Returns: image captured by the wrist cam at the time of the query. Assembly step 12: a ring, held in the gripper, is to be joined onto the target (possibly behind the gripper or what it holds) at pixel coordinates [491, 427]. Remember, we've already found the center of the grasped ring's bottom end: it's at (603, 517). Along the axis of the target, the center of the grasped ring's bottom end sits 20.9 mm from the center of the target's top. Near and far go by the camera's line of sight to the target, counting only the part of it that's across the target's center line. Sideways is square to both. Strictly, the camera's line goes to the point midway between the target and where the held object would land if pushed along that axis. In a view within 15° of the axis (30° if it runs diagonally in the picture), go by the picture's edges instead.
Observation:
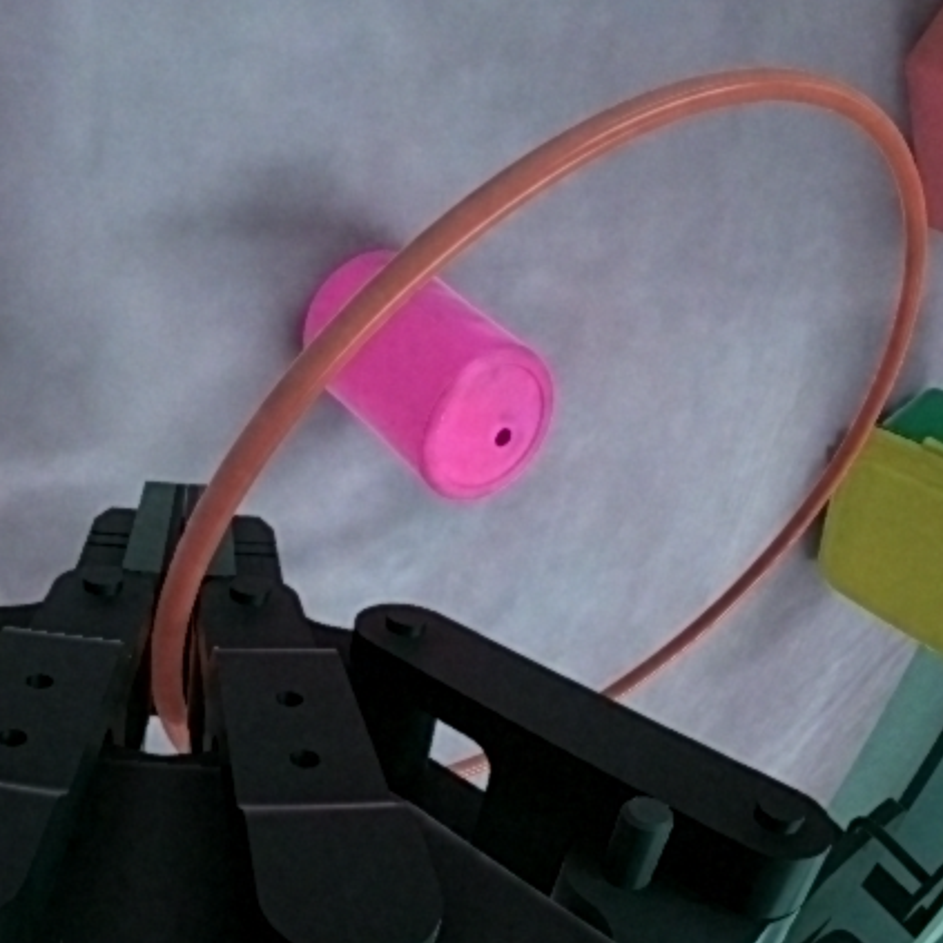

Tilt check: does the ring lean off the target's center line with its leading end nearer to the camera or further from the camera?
nearer
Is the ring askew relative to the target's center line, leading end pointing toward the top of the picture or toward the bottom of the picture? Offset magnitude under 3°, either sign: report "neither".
up
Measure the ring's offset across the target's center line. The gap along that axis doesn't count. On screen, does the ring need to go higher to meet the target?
Yes
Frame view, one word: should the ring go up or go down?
up
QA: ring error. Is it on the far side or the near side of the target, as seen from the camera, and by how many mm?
Far side, 10 mm
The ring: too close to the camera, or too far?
Too far
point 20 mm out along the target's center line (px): (571, 486)
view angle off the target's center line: 47°
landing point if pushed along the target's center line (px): (522, 456)
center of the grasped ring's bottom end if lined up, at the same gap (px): (575, 489)
